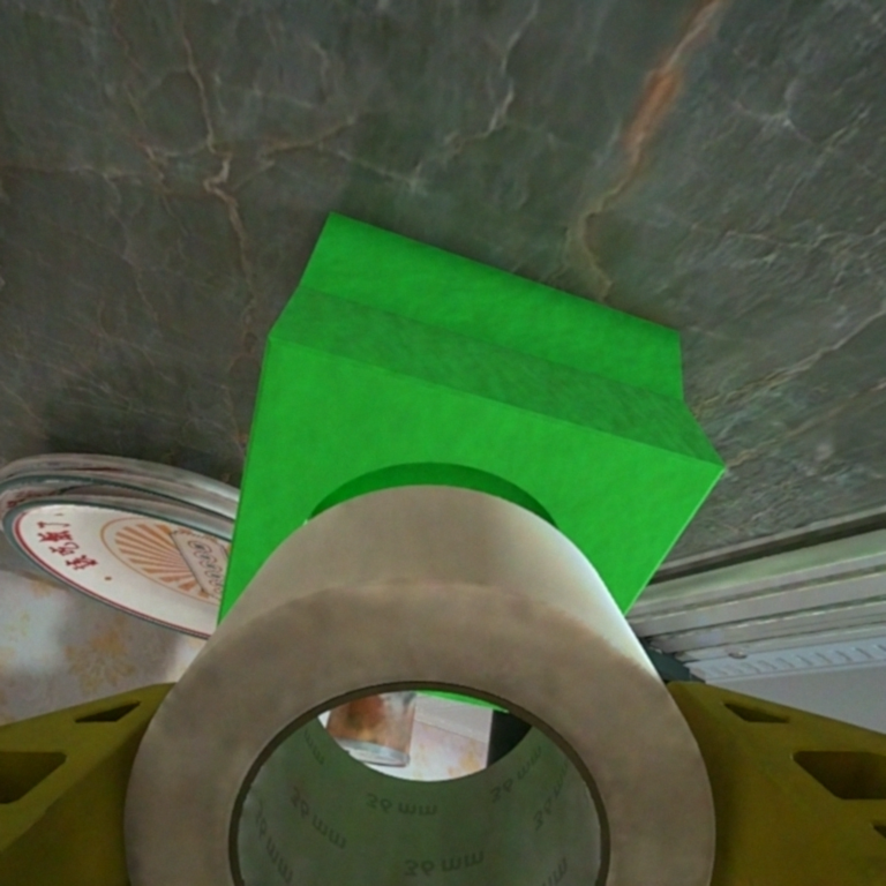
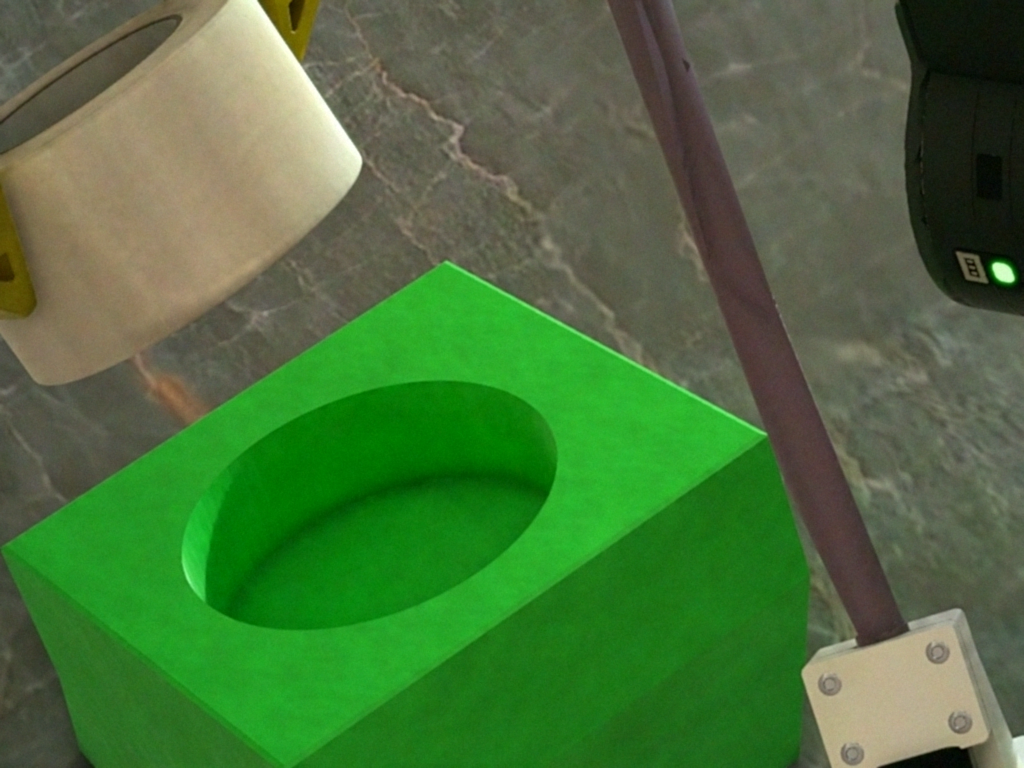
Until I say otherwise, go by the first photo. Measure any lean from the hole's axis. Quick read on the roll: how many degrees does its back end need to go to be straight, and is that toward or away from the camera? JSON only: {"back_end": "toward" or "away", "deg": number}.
{"back_end": "away", "deg": 21}
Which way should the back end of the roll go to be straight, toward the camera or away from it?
Away from the camera, by 21°.
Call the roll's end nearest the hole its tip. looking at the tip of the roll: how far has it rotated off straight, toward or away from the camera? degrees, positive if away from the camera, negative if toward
+21°
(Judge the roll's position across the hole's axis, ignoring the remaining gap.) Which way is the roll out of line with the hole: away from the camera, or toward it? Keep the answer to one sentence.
It is out of line toward the camera.
